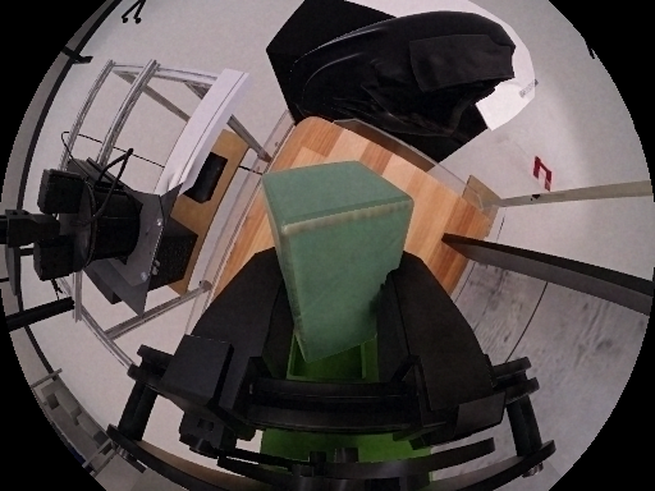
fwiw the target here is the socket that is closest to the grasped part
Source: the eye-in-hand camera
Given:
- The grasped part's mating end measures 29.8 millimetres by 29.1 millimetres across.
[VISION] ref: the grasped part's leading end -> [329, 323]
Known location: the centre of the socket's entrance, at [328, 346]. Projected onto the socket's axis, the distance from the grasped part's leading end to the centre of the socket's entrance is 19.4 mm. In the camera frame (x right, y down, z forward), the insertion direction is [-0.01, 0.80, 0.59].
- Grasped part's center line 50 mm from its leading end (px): [328, 221]
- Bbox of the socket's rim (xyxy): [288, 316, 366, 378]
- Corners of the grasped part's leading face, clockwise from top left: [286, 307], [347, 289], [376, 339], [306, 365]
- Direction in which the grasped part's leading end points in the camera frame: [0.01, 0.78, 0.63]
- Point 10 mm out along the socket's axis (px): [329, 335]
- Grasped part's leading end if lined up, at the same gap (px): [329, 324]
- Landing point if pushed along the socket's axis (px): [328, 345]

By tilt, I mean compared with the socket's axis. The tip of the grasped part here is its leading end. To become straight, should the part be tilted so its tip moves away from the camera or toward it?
It should be tilted so its tip moves toward the camera.

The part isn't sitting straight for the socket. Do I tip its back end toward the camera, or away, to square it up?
Away

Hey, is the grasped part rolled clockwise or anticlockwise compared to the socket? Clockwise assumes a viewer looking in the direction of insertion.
Anticlockwise

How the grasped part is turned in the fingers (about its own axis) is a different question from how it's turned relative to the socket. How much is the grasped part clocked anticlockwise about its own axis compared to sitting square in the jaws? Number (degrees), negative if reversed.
+24

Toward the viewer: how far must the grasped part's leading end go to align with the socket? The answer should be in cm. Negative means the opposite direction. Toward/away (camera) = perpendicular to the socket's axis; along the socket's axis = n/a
+0.02

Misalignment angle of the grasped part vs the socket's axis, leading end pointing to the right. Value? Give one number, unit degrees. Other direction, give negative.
+1

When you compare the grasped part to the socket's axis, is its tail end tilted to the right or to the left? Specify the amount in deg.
Left, 1°
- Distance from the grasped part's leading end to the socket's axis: 0.03 cm
